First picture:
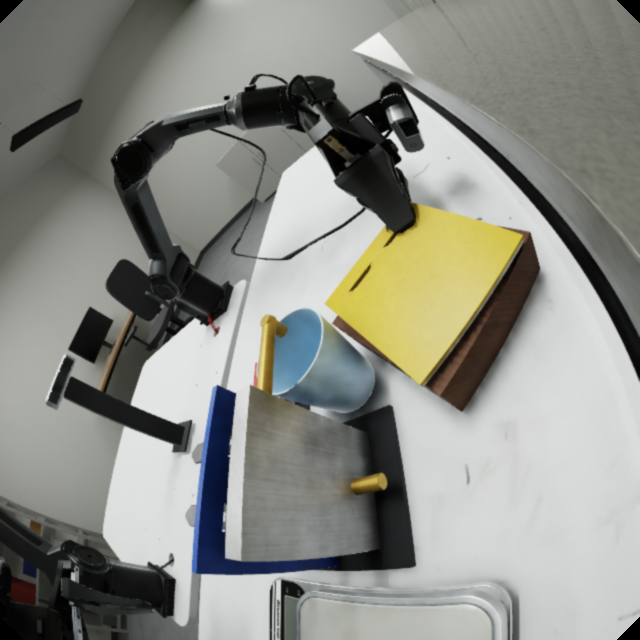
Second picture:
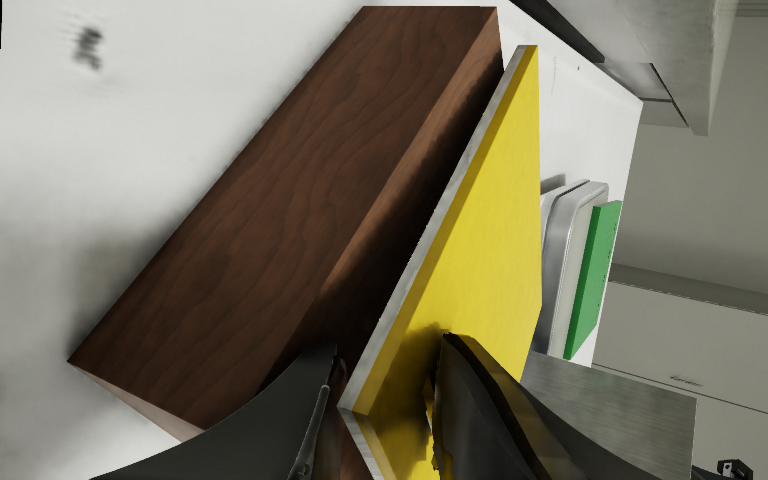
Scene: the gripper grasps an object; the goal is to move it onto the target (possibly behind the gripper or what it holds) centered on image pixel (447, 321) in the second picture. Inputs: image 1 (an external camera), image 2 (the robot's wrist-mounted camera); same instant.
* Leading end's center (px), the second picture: (475, 330)

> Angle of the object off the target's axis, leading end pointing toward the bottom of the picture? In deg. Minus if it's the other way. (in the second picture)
3.4

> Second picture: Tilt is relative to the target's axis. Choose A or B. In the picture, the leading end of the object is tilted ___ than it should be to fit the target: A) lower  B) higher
A
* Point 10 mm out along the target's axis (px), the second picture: (478, 330)
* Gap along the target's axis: 9 mm
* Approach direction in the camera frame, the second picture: [-0.86, -0.19, 0.47]
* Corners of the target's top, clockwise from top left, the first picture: (406, 213), (531, 231), (440, 396), (330, 323)
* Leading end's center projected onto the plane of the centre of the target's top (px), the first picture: (421, 283)
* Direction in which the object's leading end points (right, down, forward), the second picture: [-0.90, -0.15, 0.41]

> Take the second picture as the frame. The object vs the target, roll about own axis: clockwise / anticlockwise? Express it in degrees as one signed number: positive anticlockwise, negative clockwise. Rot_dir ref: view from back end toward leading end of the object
-5.9

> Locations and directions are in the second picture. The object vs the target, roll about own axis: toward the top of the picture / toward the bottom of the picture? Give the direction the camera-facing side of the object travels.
Up
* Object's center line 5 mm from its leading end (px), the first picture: (413, 272)

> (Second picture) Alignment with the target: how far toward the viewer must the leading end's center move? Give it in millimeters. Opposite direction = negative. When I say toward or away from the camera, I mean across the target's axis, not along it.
1

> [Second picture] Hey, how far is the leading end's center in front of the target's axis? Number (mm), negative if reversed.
-1
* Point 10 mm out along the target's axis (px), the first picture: (416, 274)
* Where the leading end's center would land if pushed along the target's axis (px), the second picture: (448, 322)

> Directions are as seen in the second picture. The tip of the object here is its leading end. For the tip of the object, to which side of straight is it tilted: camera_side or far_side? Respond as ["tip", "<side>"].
["tip", "camera_side"]

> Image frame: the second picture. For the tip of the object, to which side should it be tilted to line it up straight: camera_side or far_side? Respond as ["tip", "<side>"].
["tip", "far_side"]
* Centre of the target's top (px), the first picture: (422, 281)
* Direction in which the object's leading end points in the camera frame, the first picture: [0.64, 0.43, 0.64]
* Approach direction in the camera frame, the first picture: [0.67, 0.47, 0.58]
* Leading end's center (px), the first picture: (416, 276)
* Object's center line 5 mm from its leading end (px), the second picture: (491, 334)

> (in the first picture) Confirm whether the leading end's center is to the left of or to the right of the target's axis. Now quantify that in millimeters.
Left, 1 mm

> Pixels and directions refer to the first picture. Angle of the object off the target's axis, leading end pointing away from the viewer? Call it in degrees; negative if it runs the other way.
4.5

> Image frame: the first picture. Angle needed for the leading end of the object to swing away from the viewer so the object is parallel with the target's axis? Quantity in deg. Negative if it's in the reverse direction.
-4.5

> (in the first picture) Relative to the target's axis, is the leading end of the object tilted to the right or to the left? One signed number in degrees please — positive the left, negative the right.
0.8
